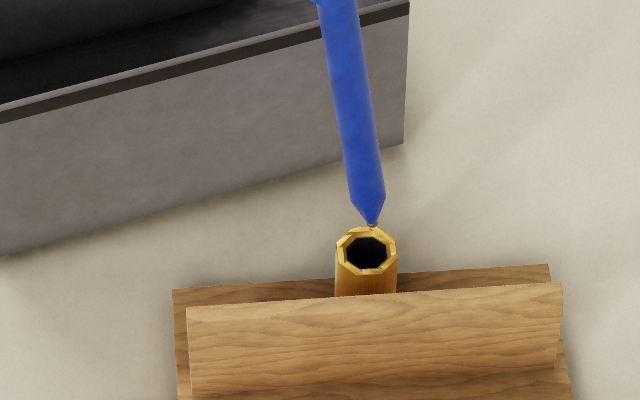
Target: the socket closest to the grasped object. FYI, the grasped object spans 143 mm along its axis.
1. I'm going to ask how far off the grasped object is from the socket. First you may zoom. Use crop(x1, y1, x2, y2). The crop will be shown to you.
crop(310, 150, 470, 310)
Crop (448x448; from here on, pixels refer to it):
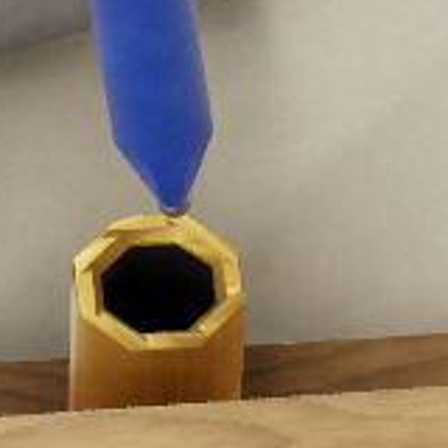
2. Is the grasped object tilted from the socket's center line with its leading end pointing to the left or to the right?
Right
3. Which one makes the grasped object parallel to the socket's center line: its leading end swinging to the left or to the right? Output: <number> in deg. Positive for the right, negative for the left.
-6.8
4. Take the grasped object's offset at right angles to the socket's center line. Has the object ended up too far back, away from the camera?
Yes
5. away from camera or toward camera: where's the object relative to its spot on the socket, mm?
away from camera, 7 mm
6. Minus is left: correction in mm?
-2 mm
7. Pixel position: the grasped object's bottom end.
(176, 211)
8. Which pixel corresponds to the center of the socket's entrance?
(159, 281)
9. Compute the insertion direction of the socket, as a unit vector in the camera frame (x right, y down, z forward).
[0.00, 0.61, 0.79]
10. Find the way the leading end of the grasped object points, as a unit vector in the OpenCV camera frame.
[0.12, 0.61, 0.78]
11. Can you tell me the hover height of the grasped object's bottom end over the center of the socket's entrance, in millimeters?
3
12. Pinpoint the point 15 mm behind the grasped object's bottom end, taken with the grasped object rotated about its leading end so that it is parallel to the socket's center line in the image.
(179, 120)
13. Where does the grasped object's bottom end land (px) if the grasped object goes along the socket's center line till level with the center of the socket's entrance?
(175, 228)
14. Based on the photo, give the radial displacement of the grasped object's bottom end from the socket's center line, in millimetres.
7
